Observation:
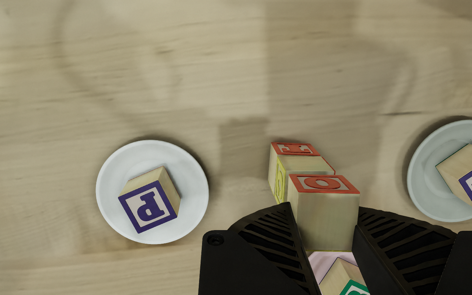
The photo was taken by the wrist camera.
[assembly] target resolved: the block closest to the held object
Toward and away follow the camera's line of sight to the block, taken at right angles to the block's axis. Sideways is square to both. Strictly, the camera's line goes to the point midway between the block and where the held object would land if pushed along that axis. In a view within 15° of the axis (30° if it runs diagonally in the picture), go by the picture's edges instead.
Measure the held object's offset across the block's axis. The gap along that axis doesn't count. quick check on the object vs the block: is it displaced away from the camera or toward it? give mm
toward the camera, 4.4 mm
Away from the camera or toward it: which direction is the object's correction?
Away from the camera.
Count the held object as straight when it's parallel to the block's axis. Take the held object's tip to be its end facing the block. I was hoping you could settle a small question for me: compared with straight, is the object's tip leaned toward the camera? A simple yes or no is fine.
No
